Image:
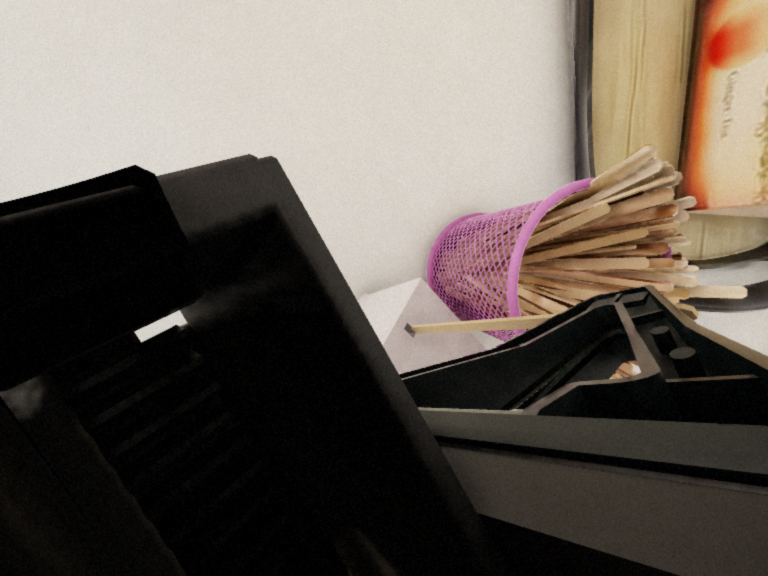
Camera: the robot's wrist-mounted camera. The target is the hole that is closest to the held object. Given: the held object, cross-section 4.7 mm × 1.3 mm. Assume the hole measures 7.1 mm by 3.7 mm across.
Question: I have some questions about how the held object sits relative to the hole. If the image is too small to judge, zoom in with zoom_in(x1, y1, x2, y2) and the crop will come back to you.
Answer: zoom_in(370, 280, 470, 380)
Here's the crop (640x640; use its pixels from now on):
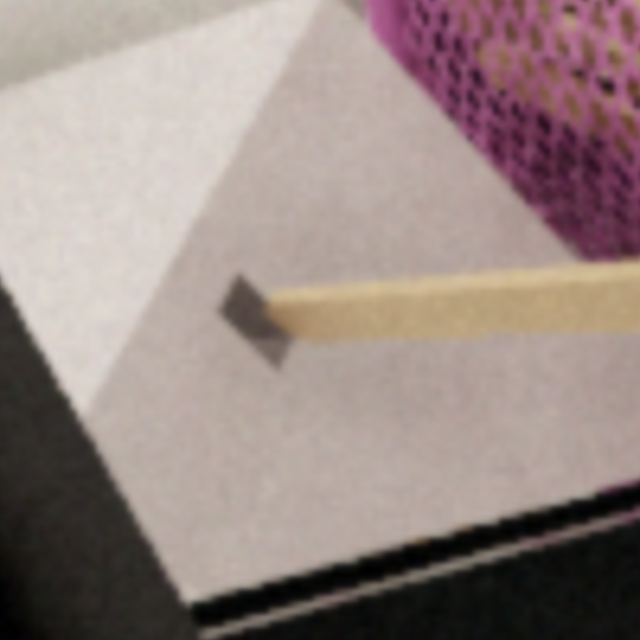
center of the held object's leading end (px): (281, 317)
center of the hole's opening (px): (258, 322)
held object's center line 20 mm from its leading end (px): (443, 307)
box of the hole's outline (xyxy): [217, 273, 298, 371]
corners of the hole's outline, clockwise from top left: (238, 273), (298, 333), (278, 371), (217, 311)
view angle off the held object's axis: 32°
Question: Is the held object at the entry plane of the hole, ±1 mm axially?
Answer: no
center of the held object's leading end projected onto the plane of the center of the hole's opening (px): (232, 325)
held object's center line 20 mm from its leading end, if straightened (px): (481, 282)
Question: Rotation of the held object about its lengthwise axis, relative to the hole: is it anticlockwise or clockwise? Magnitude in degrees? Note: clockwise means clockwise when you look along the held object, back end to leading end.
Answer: Hard to tell from this view: probably between 23° clockwise and 10° anticlockwise. I'd look again from closer, or from another side.
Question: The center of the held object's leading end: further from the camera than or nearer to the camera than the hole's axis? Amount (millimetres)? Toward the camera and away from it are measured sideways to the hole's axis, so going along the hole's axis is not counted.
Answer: 2.6 mm nearer
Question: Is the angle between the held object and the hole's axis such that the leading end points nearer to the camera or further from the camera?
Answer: further
